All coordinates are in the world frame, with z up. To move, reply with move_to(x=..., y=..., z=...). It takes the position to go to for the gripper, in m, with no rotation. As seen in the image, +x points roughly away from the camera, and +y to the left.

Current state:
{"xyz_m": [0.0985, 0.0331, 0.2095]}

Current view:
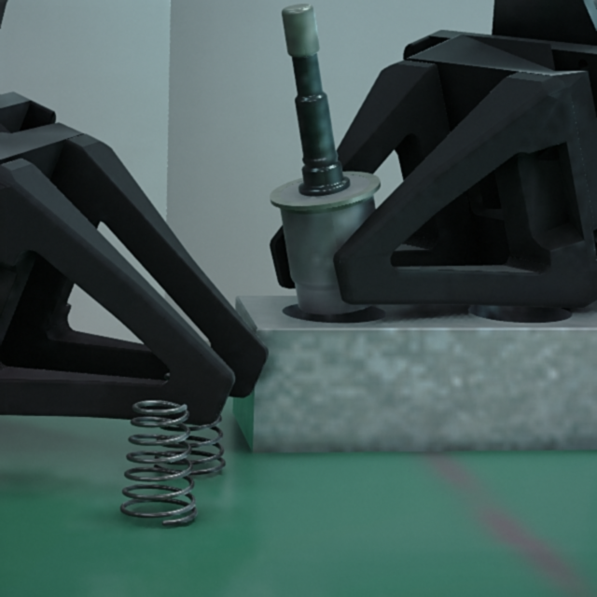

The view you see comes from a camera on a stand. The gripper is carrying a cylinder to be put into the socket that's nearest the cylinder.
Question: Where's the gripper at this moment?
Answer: [0.0985, 0.0331, 0.2095]
